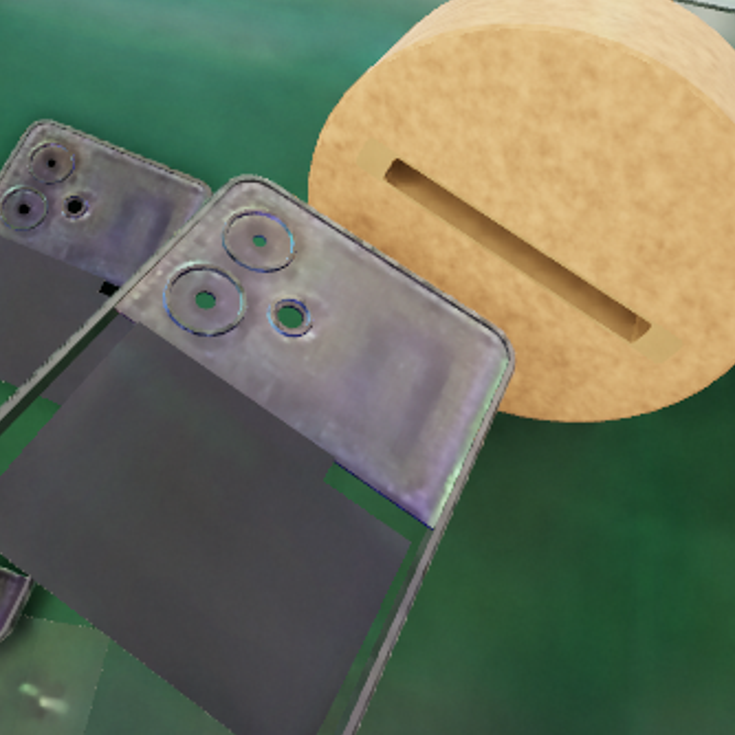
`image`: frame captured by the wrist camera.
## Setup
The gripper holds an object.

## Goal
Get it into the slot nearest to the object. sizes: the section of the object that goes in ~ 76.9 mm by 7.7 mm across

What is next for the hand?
Swing the object's tail end 9° to the near side, pivoting on its leading end. Turn it 2° clockwise, as seen from its tail end. Shift the object 27.8 mm right and 3.1 mm to the far side. Then slide it straight in.
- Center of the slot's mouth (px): (513, 249)
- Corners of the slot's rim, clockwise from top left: (395, 156), (654, 325), (632, 344), (381, 178)
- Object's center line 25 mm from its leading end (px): (326, 331)
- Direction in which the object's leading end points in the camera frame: [0.49, -0.60, 0.63]
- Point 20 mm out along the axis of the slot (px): (493, 293)
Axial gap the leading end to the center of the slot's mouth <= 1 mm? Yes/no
No
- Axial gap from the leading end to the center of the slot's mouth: 32.9 mm
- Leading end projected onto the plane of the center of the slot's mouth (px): (422, 190)
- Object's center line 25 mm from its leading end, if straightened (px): (332, 322)
